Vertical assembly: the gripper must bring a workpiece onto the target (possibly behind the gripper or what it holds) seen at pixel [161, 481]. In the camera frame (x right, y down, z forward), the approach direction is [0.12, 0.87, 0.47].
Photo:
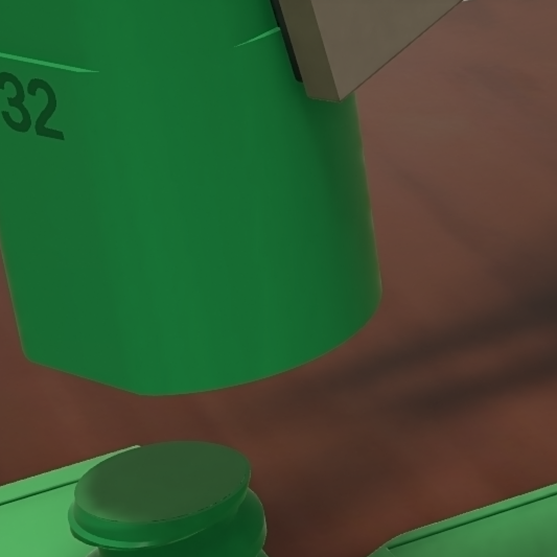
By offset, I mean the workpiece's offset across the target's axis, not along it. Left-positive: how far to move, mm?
8.1 mm

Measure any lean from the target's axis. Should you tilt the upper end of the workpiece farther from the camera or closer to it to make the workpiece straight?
farther

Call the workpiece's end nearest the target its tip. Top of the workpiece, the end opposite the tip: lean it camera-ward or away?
Away

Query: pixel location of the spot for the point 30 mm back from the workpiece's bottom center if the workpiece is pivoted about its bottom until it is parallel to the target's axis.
(159, 60)

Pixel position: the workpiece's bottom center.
(201, 310)

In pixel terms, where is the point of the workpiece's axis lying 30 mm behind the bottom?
(157, 63)

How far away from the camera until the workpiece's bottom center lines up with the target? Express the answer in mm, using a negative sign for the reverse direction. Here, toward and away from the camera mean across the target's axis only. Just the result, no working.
4.5

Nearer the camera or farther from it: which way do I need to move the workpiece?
Farther from it.

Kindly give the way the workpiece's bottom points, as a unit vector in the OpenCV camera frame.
[0.12, 0.86, 0.50]

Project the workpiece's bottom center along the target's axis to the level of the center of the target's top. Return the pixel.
(231, 486)

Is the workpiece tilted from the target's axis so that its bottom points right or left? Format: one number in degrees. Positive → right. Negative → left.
0

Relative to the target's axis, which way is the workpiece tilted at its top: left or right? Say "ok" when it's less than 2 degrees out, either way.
ok
